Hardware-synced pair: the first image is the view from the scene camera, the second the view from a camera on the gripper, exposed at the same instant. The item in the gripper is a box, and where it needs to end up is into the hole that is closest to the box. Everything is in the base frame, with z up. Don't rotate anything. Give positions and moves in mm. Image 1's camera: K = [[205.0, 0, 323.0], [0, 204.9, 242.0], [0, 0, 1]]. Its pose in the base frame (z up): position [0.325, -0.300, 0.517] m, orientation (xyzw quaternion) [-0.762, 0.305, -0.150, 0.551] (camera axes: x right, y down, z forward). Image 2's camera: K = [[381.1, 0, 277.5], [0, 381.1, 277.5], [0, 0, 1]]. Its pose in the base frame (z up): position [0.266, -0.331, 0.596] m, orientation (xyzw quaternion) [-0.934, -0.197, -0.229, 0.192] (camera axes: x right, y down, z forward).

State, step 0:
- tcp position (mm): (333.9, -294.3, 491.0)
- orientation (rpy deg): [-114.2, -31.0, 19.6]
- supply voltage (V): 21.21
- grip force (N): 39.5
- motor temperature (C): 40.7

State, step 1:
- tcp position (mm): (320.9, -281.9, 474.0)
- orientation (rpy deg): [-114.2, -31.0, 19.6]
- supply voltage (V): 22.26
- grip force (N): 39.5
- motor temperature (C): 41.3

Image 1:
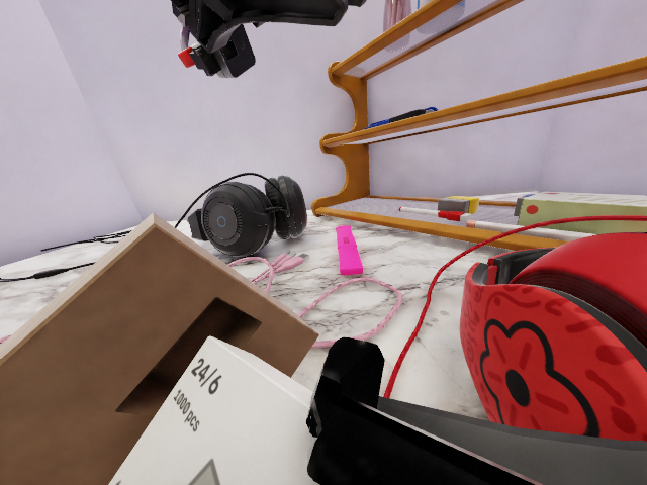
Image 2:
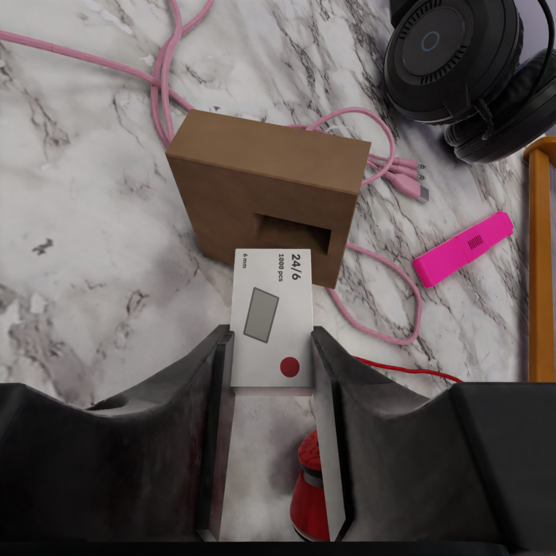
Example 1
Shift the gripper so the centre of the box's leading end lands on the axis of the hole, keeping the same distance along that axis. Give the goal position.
(325.1, -281.9, 473.9)
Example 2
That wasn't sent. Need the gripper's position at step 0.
(333.9, -294.3, 491.0)
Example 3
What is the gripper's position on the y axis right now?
-281.9
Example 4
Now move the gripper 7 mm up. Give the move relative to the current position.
(0.0, 0.0, 7.0)
